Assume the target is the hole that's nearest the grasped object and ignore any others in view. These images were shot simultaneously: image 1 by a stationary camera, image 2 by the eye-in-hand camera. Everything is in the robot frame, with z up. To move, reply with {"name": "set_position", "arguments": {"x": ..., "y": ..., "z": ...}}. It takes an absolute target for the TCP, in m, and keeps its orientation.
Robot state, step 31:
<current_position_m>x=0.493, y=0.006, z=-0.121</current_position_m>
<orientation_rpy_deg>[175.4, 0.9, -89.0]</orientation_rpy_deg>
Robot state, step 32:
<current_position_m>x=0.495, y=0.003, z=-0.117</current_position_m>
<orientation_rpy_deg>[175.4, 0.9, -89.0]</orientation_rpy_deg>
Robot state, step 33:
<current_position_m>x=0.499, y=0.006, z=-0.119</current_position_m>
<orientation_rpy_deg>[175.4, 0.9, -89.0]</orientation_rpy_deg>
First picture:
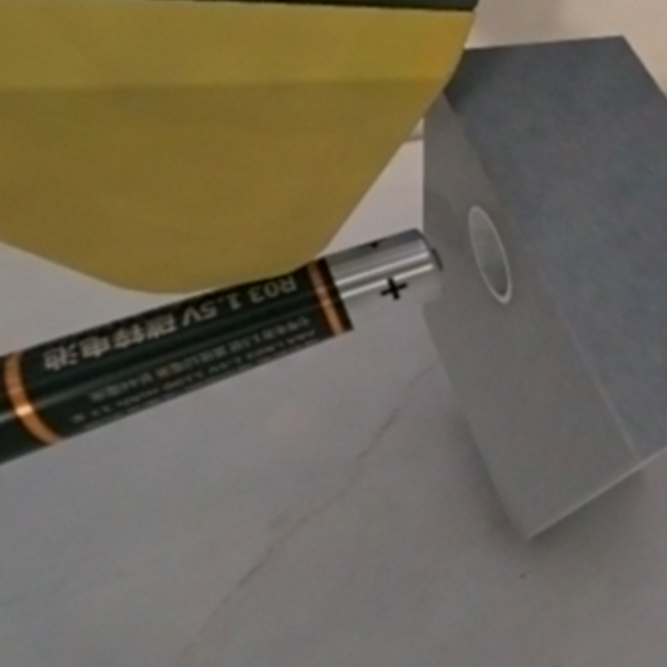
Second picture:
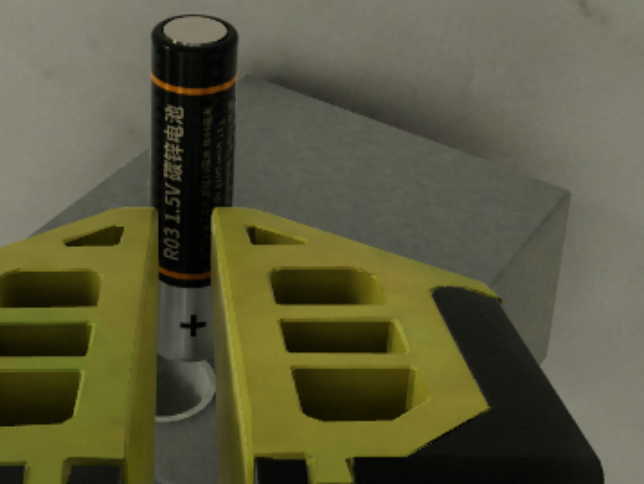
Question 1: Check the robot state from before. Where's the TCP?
x=0.499, y=0.006, z=-0.119
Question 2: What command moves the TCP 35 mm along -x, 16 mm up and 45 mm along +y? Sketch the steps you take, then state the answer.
Now at x=0.499, y=0.006, z=-0.119
Move by x=-0.035, y=0.045, z=0.016
x: 0.499 - 0.035 = 0.464
y: 0.006 + 0.045 = 0.051
z: -0.119 + 0.016 = -0.103
Final answer: {"name": "set_position", "arguments": {"x": 0.464, "y": 0.051, "z": -0.103}}
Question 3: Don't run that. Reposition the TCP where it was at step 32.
{"name": "set_position", "arguments": {"x": 0.495, "y": 0.003, "z": -0.117}}
